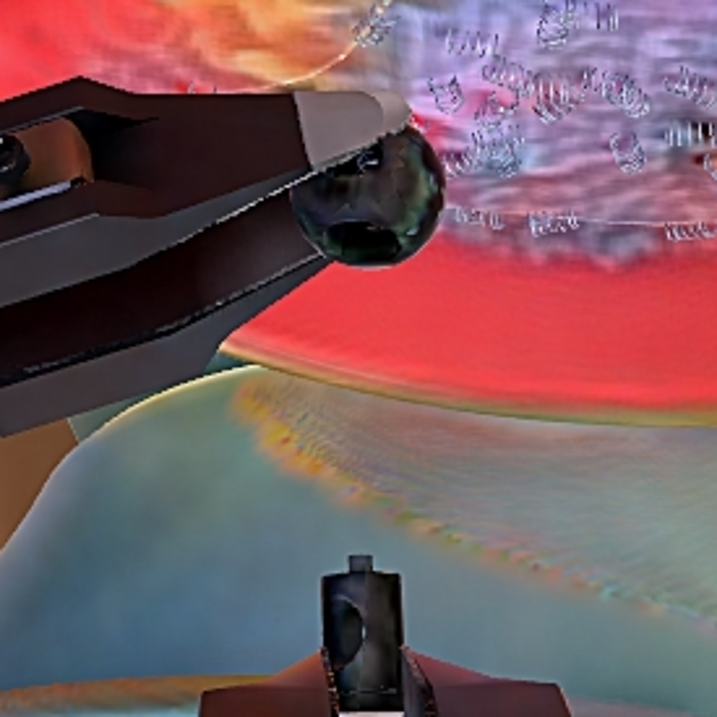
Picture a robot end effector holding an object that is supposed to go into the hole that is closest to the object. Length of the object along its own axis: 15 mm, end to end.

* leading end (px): (359, 556)
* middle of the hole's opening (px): (362, 242)
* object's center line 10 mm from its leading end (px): (363, 659)
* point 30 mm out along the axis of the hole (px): (332, 489)
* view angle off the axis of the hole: 59.8 deg
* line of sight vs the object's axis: 82.1 deg
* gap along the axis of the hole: 37.9 mm
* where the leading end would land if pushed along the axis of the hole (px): (395, 235)
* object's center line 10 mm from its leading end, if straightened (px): (349, 652)
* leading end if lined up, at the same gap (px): (323, 560)
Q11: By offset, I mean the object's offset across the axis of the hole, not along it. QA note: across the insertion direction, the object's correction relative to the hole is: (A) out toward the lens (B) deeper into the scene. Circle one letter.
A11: B
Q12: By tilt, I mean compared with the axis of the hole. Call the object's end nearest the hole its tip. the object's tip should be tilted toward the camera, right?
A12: no
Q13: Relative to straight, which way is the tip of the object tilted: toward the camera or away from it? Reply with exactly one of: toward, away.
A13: toward
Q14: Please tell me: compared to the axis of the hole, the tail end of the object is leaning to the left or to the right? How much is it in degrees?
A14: 8.8 deg right
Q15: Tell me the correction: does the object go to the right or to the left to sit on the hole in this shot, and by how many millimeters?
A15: To the left, 3.7 millimeters
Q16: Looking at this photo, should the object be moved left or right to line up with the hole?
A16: It should be moved left.
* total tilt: 16.8 deg
